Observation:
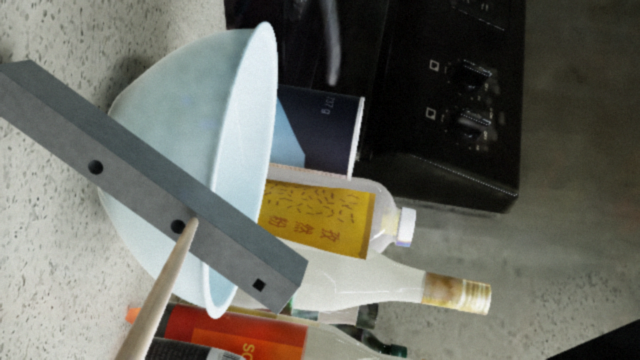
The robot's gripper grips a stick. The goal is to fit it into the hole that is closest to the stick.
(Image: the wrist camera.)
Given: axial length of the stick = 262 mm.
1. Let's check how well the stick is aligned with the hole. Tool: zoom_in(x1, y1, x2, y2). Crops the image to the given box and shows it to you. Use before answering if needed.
zoom_in(150, 160, 250, 260)
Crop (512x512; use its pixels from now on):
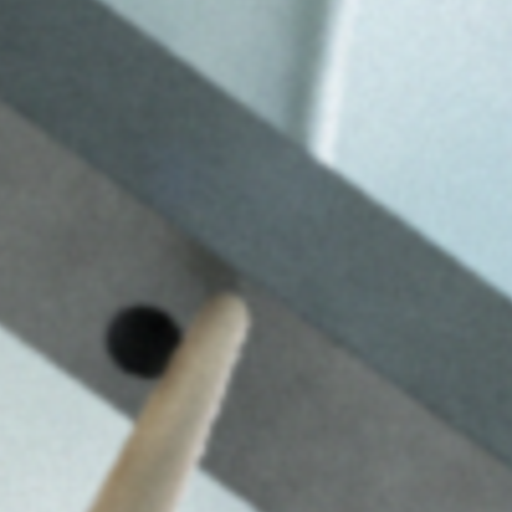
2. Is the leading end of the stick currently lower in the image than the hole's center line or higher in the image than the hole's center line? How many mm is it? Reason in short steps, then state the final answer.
Leading end at (227, 308), hole at (144, 341)
Gap along the axis ≈ 2.0 mm
Pushed straight in, it lands at (234, 301)
Its miss has a component of 43.5 px toward the top of the picture
Scale that way ≈ 12.3 px/mm
Offset = 43.5 / 12.3 = 3.5 mm
Final answer: Higher, 3.5 mm
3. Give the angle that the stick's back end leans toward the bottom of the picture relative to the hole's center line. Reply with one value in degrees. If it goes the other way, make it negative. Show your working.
Leading end at (227, 308)
30 mm back along its center line: (169, 435)
If it were straight, that would be at (109, 438)
The difference has a component of 3.1 px toward the top of the picture
At about 13.73 px/mm, that's 3.1 / 13.73 = 0.2 mm
Its back end leans asin(0.2 / 30) = 0° that way
Final answer: 0
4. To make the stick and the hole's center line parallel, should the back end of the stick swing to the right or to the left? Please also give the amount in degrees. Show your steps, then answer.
Leading end at (227, 308)
30 mm back along its center line: (169, 435)
If it were straight, that would be at (109, 438)
The difference has a component of 59.2 px to the right
At about 14.12 px/mm, that's 59.2 / 14.12 = 4.2 mm
Its back end leans asin(4.2 / 30) = 8° that way, so its leading end points to the left
Final answer: Left, 8 degrees
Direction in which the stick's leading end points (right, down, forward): [-0.04, -0.24, 0.97]
